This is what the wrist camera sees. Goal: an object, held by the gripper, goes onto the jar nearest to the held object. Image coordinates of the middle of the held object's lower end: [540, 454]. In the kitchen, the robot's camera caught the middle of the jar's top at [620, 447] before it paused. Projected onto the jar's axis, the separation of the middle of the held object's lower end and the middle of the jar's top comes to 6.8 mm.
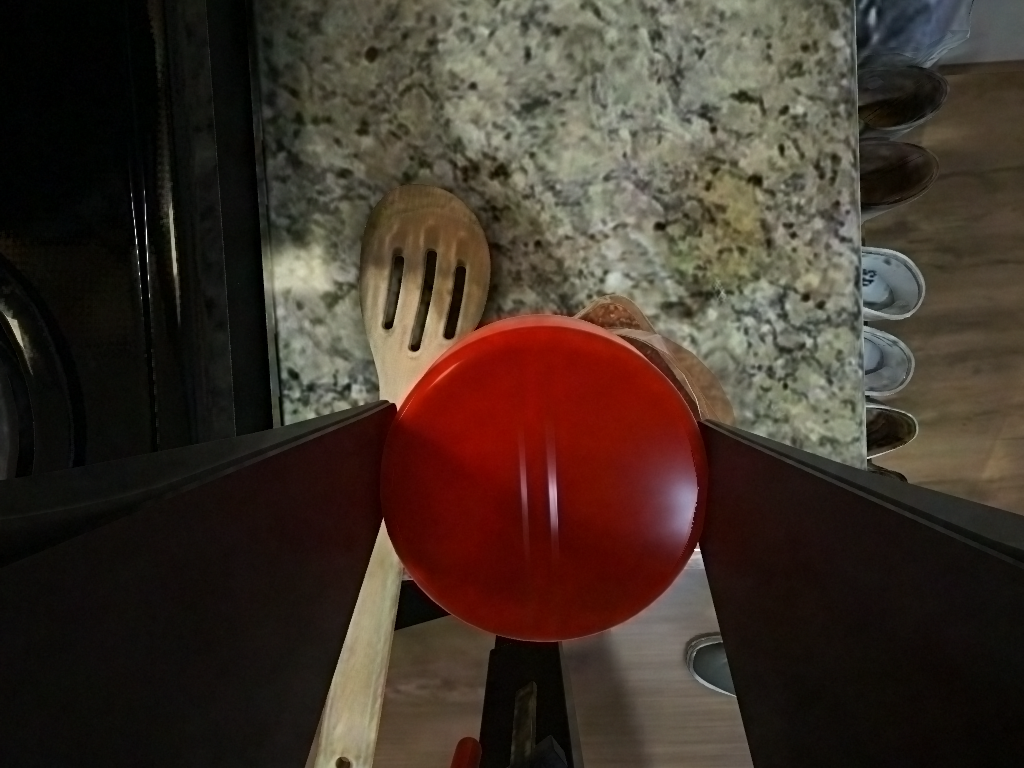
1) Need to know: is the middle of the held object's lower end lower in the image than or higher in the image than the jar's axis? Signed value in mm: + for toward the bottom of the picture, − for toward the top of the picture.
1
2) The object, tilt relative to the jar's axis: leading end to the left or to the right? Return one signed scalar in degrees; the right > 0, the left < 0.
0
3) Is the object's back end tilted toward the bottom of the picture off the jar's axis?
Yes
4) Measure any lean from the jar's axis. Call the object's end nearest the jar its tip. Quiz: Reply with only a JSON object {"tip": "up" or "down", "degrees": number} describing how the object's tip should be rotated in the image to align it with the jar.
{"tip": "down", "degrees": 8}
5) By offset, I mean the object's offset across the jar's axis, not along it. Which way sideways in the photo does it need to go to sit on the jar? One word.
right
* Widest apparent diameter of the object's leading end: 279 px
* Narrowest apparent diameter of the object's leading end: 267 px
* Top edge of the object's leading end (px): [541, 314]
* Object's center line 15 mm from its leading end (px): [542, 480]
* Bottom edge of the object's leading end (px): [539, 583]
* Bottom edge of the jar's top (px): [619, 565]
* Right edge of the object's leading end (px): [681, 455]
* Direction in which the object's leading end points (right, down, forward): [0.02, -0.18, 0.98]
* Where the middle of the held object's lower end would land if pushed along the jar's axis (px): [539, 449]
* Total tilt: 8°
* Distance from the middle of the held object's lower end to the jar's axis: 17 mm
